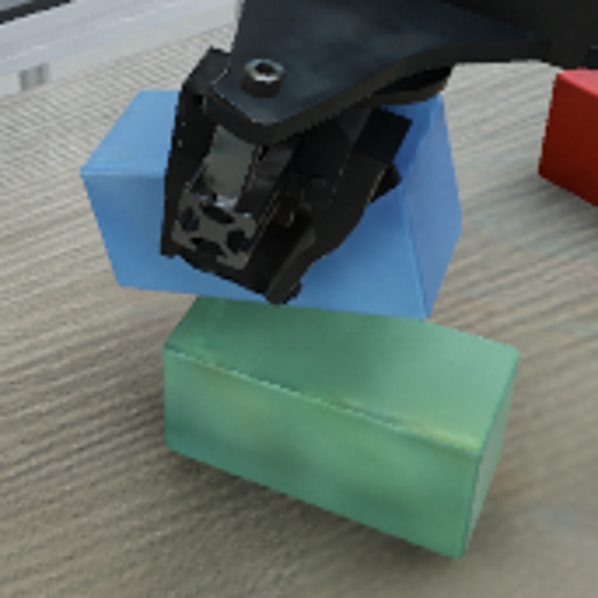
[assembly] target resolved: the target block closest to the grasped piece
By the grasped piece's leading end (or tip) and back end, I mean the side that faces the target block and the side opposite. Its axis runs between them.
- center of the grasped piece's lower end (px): [284, 257]
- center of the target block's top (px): [336, 346]
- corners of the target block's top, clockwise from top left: [220, 257], [524, 346], [480, 456], [159, 346]
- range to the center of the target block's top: 24.8 cm
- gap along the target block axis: 14.0 mm
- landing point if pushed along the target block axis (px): [282, 312]
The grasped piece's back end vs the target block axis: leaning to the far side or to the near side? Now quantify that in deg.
0 deg
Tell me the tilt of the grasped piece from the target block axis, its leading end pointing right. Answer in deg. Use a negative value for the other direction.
13
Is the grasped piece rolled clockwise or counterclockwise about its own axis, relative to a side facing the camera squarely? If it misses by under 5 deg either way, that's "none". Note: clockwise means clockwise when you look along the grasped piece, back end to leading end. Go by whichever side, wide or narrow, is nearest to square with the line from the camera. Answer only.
clockwise
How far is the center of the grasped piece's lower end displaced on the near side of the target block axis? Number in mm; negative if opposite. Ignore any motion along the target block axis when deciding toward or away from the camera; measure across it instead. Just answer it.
-7.7
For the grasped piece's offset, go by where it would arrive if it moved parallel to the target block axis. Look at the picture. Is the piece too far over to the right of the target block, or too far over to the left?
left
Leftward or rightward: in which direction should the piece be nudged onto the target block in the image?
Rightward
